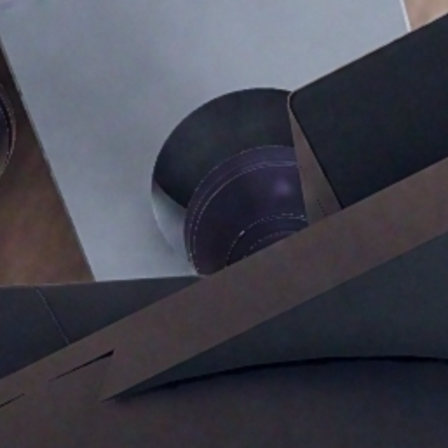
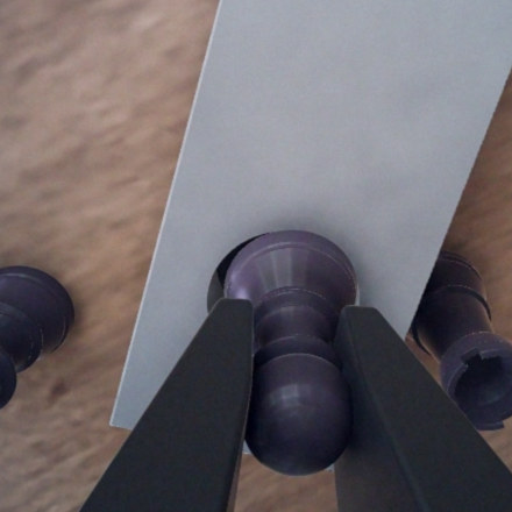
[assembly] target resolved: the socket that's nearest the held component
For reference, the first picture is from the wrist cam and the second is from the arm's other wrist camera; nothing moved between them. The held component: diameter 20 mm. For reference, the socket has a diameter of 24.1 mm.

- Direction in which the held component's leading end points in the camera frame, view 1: [-0.13, -0.37, 0.92]

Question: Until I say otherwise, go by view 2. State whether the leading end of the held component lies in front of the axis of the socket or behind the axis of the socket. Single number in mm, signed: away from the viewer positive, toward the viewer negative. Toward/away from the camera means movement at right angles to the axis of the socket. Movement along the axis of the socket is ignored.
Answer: -4

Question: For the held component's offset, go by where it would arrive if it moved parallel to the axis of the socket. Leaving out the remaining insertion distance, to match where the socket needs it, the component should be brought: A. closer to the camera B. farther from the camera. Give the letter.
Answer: B
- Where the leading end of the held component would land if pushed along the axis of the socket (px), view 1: [268, 215]
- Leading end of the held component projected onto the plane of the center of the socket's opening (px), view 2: [290, 280]

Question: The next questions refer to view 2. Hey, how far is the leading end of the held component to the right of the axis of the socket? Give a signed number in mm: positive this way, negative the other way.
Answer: 1

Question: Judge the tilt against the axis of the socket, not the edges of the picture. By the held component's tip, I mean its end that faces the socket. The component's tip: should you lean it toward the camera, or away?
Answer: away
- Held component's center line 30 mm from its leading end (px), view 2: [299, 444]
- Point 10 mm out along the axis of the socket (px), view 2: [285, 336]
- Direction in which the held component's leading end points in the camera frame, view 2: [-0.05, -0.32, 0.94]
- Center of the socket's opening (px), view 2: [283, 302]

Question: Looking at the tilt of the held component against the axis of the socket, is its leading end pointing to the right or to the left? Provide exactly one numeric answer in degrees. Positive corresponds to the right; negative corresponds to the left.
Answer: 1
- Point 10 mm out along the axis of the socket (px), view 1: [270, 227]
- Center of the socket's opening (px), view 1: [257, 186]
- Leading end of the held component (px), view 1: [272, 228]
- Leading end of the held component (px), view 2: [291, 289]
